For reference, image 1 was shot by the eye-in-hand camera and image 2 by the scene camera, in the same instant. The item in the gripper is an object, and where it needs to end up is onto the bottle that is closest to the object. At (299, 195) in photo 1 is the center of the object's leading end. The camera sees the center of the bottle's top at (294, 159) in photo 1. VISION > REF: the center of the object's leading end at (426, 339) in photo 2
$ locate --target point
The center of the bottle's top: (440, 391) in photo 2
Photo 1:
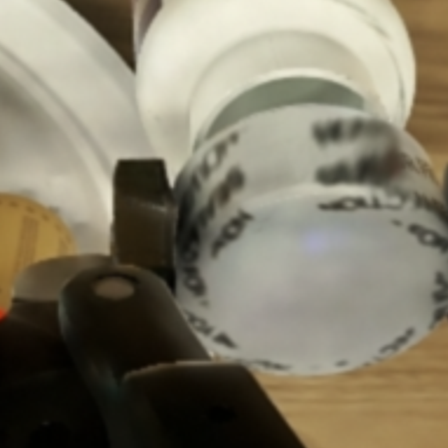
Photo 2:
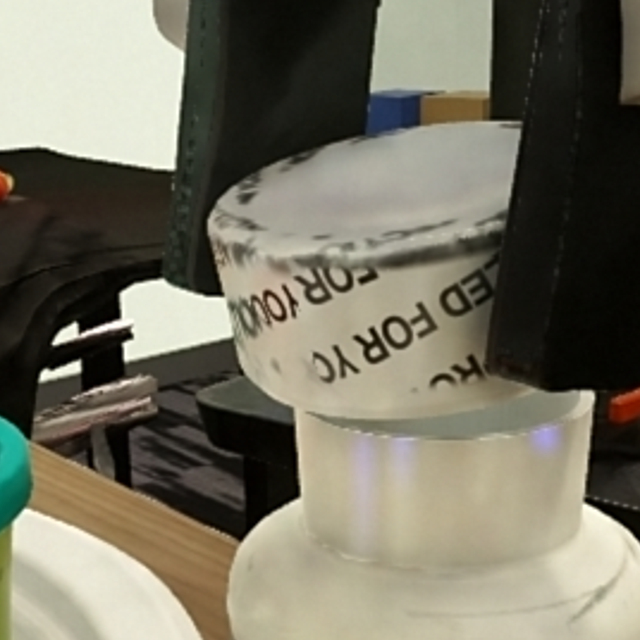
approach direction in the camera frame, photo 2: [0.05, 0.95, 0.30]
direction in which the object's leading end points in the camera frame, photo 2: [0.20, 0.89, 0.42]
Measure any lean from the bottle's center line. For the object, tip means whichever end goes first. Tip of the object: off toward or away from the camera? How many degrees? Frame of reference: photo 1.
Toward, 12°
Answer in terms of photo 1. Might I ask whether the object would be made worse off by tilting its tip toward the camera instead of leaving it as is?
Yes
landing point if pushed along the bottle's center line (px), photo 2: (426, 396)
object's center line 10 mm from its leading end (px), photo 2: (413, 249)
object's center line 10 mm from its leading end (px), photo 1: (310, 248)
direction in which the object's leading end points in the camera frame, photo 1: [-0.01, -0.62, 0.79]
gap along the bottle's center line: 6 mm
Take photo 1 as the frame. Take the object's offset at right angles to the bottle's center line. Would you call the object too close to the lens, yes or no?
No
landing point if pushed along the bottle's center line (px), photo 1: (293, 172)
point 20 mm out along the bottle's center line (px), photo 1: (316, 241)
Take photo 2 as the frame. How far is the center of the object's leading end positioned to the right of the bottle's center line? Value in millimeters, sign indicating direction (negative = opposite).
-2
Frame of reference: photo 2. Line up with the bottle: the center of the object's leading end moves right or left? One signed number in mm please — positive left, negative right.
-2
